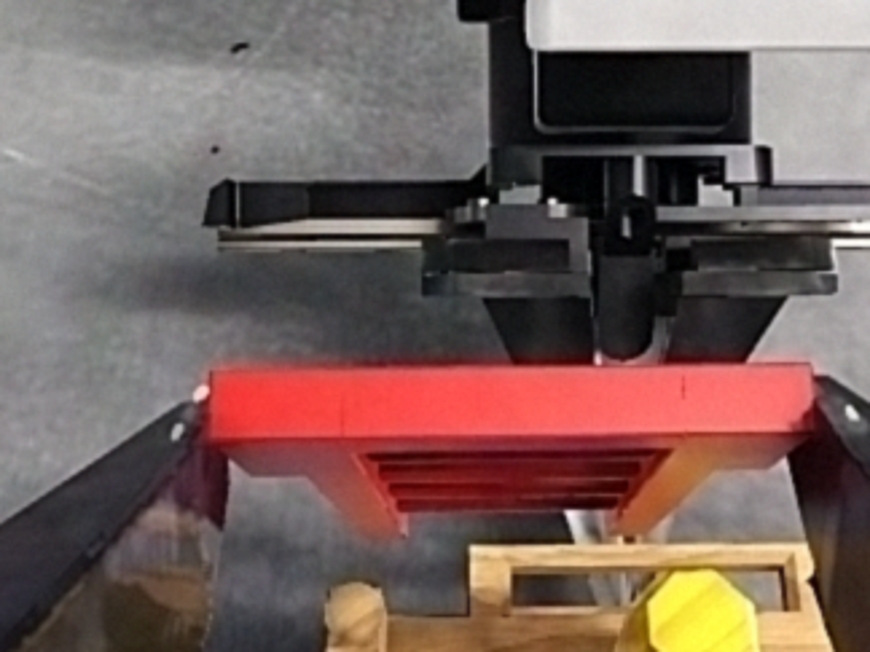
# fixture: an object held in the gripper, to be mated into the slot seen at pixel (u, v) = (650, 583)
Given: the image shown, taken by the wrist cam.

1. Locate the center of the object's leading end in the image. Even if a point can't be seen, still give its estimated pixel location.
[505, 519]
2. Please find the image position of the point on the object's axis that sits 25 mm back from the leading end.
[507, 500]
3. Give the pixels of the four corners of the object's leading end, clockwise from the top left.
[373, 506], [636, 502], [637, 531], [373, 535]
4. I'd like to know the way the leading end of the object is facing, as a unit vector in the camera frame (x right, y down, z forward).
[-0.04, 0.30, 0.95]
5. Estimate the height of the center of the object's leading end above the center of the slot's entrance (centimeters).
1.09
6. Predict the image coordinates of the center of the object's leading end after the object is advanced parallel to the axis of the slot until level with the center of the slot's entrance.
[505, 540]
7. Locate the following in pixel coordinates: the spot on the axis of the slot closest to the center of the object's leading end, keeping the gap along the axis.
[656, 564]
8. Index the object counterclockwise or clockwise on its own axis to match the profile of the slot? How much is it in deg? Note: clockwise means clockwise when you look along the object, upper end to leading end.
0 degrees
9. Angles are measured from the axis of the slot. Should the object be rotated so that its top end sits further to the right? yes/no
no
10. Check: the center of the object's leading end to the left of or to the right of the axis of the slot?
left
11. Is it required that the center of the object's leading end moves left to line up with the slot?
no
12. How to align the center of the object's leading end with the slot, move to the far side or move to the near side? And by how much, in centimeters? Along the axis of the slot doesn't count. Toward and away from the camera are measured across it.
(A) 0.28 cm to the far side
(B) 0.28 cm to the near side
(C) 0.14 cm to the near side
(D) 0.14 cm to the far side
B
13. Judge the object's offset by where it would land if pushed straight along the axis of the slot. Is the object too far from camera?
Yes
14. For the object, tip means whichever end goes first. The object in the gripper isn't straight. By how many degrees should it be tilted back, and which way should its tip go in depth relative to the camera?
12°, tip toward the camera
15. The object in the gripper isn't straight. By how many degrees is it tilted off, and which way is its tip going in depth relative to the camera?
12°, tip away from the camera
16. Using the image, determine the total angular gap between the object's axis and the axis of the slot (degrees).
13
